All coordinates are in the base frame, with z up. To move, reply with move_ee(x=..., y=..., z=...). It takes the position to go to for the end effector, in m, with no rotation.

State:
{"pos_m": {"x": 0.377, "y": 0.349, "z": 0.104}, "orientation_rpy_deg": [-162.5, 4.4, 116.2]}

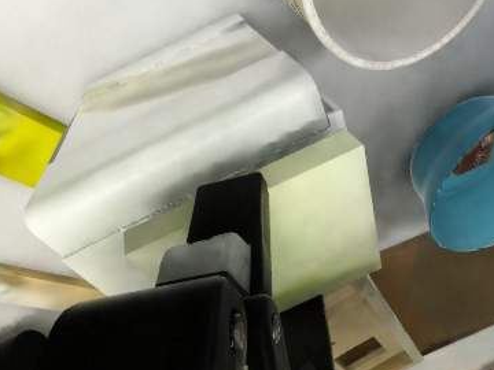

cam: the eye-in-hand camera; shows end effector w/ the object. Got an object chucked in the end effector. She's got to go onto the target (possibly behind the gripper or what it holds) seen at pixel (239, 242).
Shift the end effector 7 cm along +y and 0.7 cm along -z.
move_ee(x=0.377, y=0.419, z=0.097)
